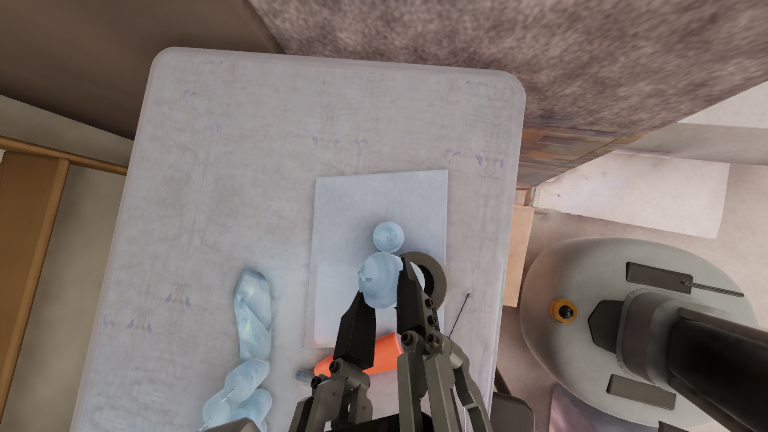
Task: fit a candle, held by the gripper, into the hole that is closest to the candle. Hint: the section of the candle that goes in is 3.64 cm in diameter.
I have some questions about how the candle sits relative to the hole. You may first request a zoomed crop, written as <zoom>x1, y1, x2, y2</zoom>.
<zoom>310, 180, 470, 340</zoom>
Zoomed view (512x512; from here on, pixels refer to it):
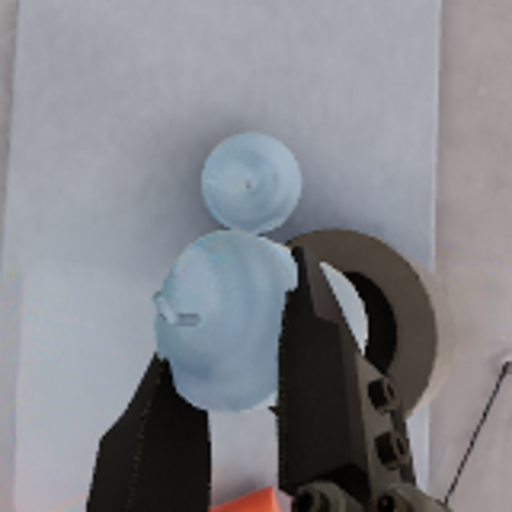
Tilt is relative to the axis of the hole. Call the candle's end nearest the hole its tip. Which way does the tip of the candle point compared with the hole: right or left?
Right
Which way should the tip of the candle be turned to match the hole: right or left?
Left
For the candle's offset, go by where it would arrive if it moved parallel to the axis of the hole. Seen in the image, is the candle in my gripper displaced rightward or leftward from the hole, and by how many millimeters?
Rightward, 2.7 mm
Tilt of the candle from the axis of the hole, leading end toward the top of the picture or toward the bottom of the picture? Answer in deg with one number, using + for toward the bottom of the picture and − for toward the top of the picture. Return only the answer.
2.9
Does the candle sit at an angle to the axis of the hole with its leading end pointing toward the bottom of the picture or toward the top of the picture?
Down
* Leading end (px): [309, 327]
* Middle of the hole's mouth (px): [332, 331]
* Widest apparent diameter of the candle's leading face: 134 px
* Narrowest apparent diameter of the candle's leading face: 114 px
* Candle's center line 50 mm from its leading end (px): [195, 315]
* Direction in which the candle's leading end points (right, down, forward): [0.54, 0.29, 0.79]
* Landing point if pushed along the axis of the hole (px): [341, 327]
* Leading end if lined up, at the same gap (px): [299, 332]
